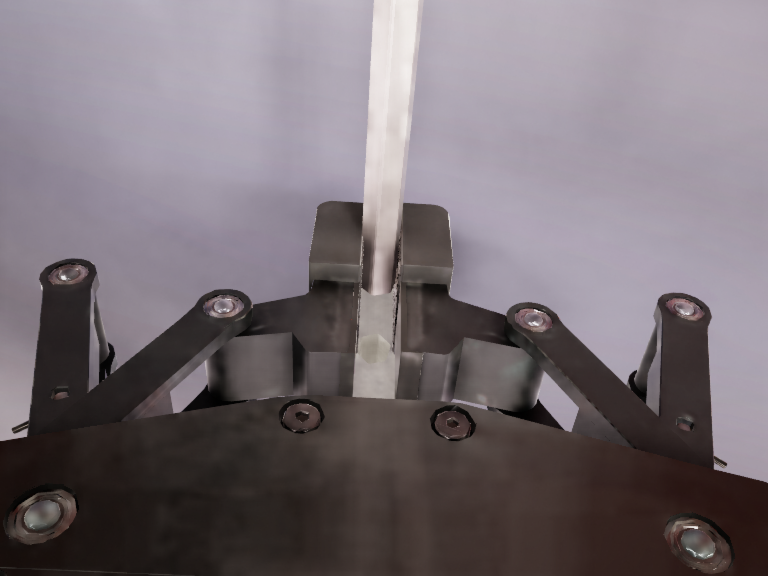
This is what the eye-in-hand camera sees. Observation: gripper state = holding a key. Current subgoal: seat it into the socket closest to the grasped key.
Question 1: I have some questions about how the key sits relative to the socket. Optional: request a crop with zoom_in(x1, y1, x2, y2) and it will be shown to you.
zoom_in(250, 160, 600, 510)
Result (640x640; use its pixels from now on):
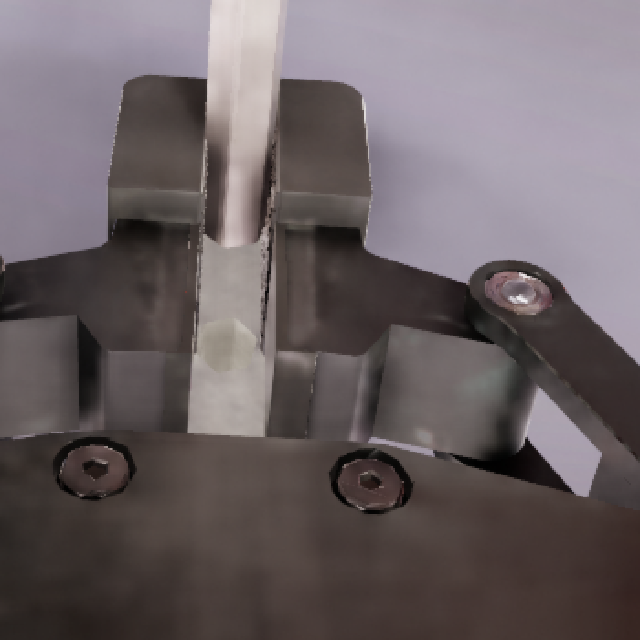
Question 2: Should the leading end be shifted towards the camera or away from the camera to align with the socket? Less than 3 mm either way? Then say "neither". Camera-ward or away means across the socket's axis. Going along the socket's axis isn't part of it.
Away
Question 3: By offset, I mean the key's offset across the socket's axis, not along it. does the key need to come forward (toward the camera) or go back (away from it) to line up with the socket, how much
back, 3.9 mm
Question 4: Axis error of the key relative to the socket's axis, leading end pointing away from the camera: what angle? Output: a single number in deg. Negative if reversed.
-15.9
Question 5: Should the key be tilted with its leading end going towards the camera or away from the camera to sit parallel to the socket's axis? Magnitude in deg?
Away, 15.9°
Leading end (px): [232, 227]
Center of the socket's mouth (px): [226, 344]
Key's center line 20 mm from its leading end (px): [246, 49]
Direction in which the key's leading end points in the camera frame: [-0.06, 0.71, 0.70]
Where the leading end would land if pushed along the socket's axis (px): [220, 376]
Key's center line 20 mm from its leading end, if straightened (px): [242, 99]
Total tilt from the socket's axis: 15.9°
